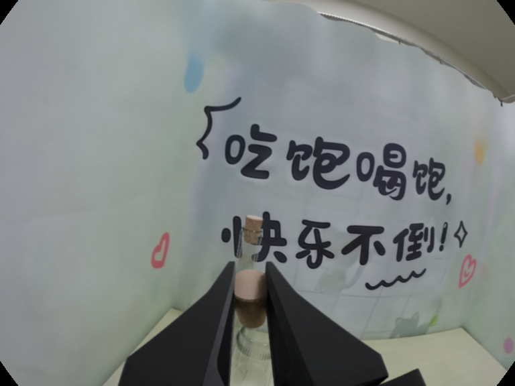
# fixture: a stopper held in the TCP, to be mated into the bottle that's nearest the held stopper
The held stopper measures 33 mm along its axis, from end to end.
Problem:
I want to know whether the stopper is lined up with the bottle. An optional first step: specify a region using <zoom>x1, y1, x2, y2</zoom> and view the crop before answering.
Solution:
<zoom>190, 240, 300, 350</zoom>
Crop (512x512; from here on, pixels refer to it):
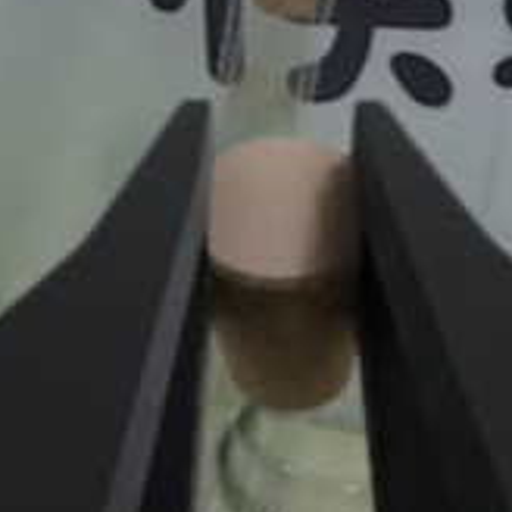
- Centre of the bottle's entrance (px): x=342, y=418
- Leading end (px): x=291, y=362
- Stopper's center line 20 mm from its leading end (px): x=286, y=275
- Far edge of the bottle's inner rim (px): x=352, y=371
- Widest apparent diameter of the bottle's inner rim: 166 px
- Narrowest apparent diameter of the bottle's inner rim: 101 px
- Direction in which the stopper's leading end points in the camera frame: [0.01, 0.91, 0.41]
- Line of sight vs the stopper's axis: 32 deg
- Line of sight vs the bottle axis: 50 deg
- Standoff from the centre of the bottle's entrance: 6.5 mm
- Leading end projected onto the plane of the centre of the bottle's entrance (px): x=283, y=397
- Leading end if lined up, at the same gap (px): x=352, y=383
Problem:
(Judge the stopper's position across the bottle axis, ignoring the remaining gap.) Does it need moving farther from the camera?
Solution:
No.
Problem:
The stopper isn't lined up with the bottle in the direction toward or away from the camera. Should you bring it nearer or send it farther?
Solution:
Nearer
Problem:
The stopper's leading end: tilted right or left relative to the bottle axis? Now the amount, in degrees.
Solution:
7 deg right
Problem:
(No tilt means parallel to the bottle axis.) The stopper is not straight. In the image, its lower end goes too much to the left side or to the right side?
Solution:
right
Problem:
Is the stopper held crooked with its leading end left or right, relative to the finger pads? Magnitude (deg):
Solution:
3 deg right
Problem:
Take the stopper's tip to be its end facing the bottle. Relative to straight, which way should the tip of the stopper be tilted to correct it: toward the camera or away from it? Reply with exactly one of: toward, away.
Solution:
toward
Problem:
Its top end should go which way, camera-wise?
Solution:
Away from the camera.
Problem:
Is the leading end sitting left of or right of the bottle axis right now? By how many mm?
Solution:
8.3 mm left
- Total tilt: 22 deg
